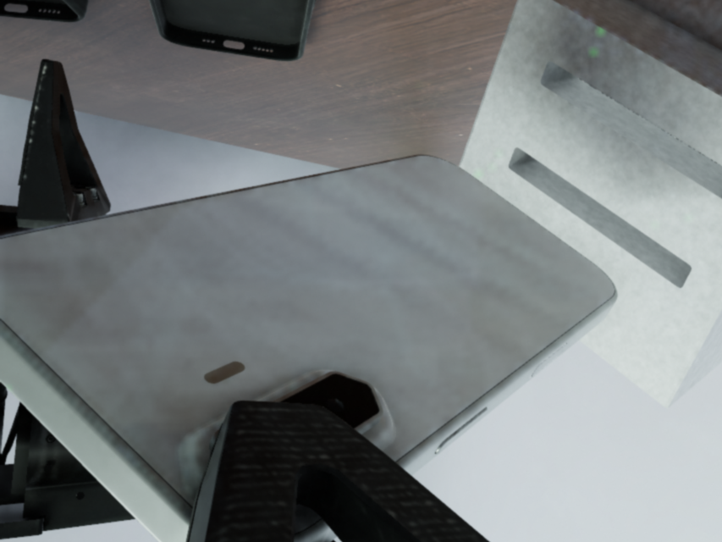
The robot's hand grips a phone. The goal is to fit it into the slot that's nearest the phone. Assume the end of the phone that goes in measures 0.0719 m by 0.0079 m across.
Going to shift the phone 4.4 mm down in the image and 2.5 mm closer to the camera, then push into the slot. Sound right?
No. Swing the phone's tail end 12 deg farther from the camera, pivoting on its leading end. Twist it 4 deg counterclockwise, as seen from its tail end. Then make that move, and guide it straight in.
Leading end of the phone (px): (523, 226)
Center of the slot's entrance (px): (594, 214)
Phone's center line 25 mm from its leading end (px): (483, 243)
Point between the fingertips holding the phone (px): (253, 458)
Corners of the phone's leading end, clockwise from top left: (454, 161), (610, 273), (597, 294), (443, 182)
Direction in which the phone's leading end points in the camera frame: [0.41, -0.12, 0.91]

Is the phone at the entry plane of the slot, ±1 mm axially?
No
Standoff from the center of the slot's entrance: 32.4 mm
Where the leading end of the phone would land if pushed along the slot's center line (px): (583, 203)
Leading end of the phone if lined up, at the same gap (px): (535, 237)
